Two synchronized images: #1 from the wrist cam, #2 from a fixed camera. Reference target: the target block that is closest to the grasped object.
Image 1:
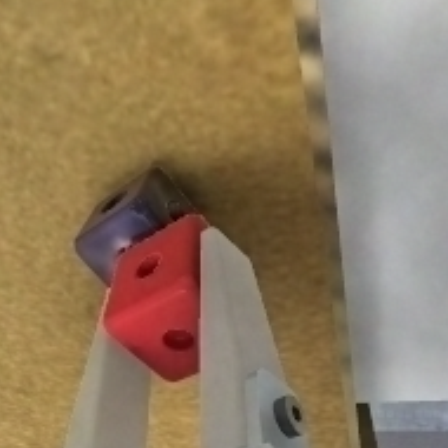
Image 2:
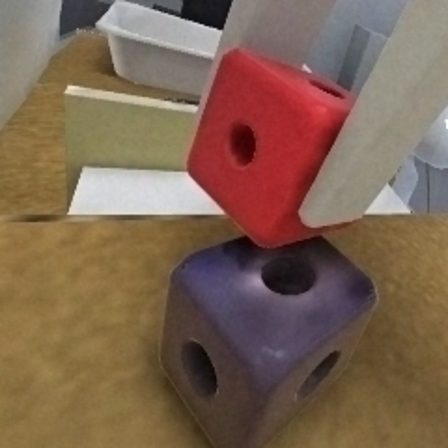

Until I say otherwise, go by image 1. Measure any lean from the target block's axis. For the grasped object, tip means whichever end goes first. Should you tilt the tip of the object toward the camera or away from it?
away

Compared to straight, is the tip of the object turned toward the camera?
Yes

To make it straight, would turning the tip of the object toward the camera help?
No

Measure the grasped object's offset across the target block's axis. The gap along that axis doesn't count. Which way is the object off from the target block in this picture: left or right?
right

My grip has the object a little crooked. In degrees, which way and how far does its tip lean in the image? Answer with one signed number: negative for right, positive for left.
7°

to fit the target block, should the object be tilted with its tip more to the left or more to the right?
right

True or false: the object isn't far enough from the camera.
True

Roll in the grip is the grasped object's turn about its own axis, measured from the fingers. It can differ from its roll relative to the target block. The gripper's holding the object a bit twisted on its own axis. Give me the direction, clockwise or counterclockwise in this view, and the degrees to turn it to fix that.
Counterclockwise, 2°
